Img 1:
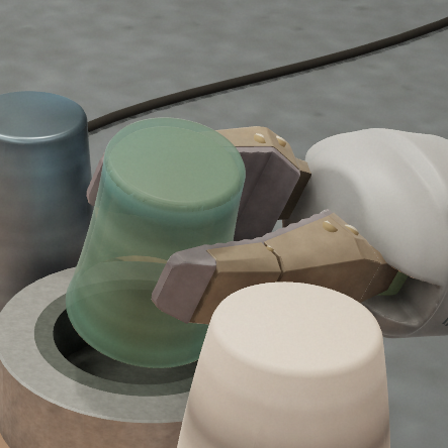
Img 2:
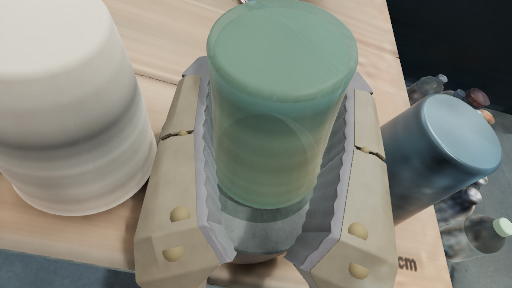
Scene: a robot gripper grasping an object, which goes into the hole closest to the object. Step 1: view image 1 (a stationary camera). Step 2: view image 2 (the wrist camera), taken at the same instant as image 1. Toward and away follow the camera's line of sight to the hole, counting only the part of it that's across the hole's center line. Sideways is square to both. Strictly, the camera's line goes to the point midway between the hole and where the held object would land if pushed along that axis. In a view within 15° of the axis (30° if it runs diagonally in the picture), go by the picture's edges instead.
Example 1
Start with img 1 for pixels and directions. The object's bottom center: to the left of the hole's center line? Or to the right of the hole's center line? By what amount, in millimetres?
right, 2.5 mm

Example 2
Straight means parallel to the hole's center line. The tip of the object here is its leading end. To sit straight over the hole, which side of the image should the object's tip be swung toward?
Right

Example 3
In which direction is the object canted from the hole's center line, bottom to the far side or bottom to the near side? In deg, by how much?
far side, 12°

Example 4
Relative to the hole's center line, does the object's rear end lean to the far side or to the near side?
near side

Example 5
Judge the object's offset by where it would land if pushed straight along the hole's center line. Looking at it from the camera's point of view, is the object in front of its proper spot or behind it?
behind

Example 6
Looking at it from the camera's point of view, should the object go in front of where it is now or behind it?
front
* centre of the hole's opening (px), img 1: (139, 334)
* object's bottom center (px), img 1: (146, 309)
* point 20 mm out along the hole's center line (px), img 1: (141, 295)
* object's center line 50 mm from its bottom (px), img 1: (163, 223)
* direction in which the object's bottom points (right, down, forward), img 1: [-0.06, 0.74, 0.67]
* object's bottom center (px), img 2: (266, 155)
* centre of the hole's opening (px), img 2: (256, 153)
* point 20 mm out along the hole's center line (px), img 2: (265, 138)
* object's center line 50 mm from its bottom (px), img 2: (274, 102)
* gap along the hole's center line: 9.5 mm
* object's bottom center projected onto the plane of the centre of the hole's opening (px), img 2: (262, 161)
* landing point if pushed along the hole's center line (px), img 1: (145, 327)
